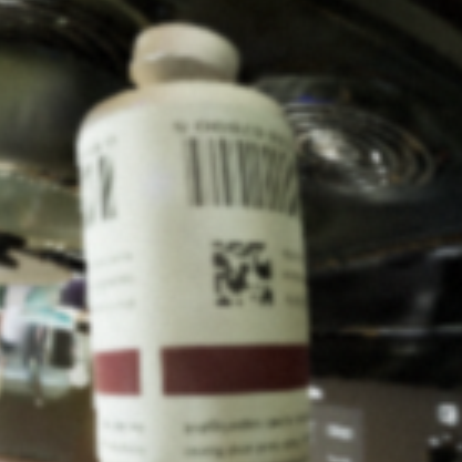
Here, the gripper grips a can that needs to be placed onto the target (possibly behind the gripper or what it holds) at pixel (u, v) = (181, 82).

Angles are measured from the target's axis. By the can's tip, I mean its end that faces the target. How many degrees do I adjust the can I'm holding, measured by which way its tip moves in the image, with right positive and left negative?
14.2°

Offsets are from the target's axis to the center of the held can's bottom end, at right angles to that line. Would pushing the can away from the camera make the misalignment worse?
Yes

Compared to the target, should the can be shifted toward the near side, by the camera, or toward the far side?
Toward the near side, 5 mm.

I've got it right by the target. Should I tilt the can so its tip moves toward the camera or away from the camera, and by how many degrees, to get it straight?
Tip away from the camera, 4.4°

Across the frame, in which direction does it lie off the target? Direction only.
right

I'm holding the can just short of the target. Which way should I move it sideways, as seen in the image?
Left.
